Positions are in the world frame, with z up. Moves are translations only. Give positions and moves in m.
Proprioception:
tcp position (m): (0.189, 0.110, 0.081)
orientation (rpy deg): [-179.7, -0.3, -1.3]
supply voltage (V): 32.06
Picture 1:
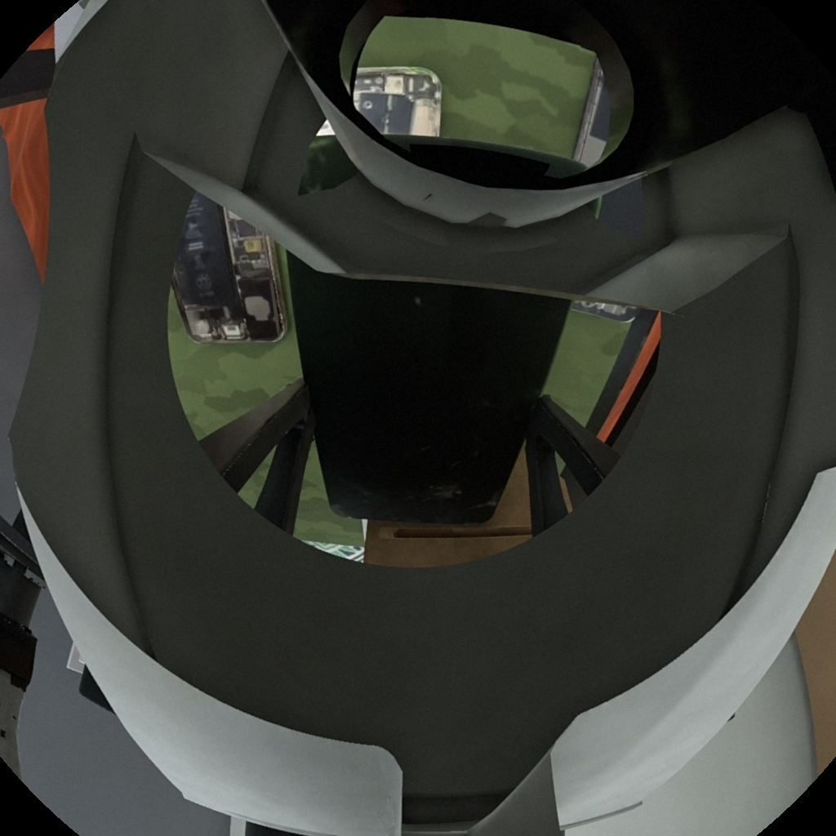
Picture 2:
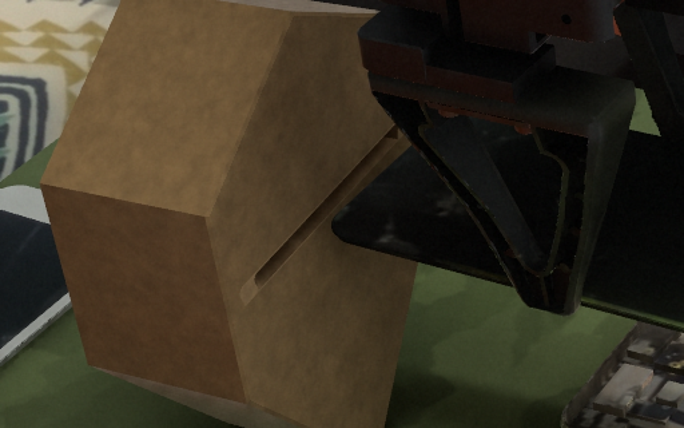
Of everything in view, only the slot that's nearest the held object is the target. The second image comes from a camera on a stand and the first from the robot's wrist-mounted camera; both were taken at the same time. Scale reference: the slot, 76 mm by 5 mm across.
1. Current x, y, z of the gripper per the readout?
(0.189, 0.110, 0.081)
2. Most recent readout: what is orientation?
[-179.7, -0.3, -1.3]
